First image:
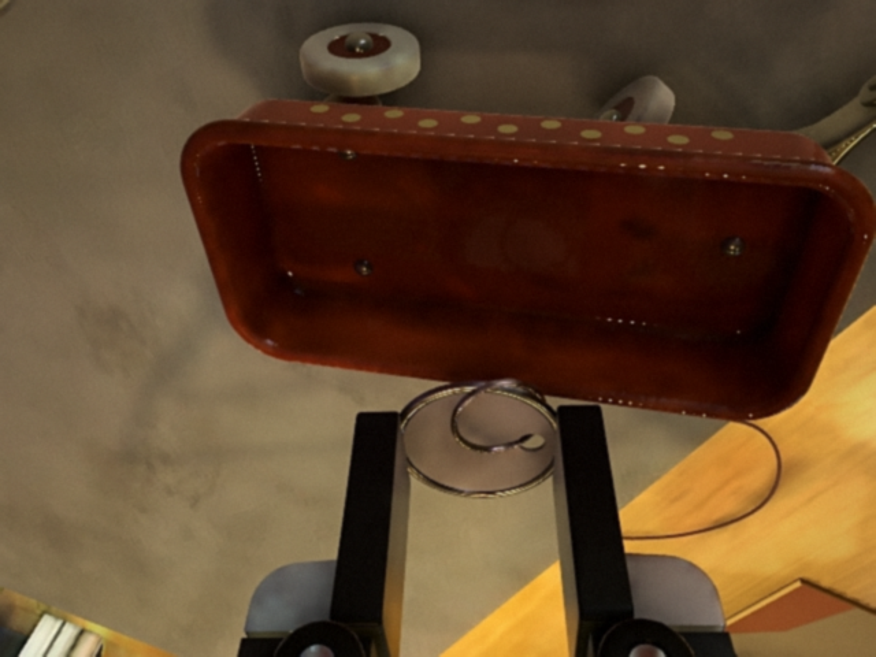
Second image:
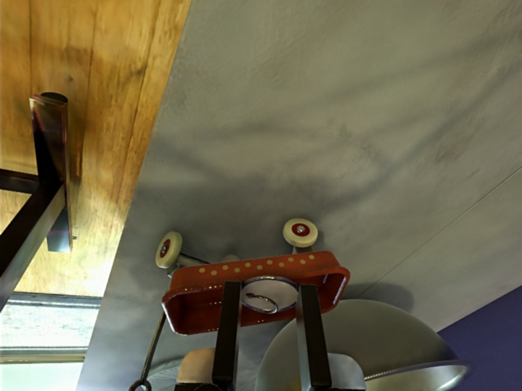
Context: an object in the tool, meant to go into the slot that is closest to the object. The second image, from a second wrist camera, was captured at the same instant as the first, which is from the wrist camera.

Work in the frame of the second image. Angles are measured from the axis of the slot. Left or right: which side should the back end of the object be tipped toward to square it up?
Right
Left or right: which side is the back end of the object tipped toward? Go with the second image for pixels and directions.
Left
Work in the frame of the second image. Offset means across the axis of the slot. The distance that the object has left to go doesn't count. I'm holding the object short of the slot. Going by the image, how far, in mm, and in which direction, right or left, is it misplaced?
4.7 mm, right
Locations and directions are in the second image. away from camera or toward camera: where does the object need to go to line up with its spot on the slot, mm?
away from camera, 26.8 mm
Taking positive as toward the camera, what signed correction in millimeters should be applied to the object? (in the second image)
-26.8 mm
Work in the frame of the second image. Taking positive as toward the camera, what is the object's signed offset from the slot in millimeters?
+26.8 mm
